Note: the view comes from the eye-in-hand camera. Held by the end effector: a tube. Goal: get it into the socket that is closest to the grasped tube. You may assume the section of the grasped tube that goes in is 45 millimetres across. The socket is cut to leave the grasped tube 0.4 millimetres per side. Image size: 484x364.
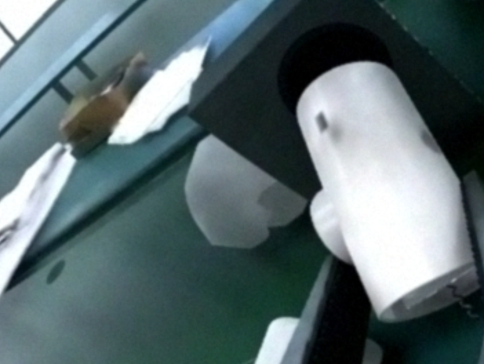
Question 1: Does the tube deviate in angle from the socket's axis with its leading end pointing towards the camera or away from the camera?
Towards

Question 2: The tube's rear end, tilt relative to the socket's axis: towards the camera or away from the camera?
Away

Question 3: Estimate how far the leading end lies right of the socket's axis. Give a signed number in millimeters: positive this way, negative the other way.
1

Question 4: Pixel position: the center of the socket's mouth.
(336, 77)

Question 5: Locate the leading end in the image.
(346, 97)

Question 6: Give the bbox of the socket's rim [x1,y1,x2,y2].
[285, 31, 385, 121]

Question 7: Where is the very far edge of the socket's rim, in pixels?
(353, 116)

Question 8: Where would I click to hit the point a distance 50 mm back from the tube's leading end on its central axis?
(393, 194)

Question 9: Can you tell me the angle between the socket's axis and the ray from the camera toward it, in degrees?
28°

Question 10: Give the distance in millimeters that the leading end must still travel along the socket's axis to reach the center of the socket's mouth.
19 mm

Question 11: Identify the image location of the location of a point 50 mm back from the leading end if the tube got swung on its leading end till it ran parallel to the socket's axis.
(378, 164)

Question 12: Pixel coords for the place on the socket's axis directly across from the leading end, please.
(344, 96)
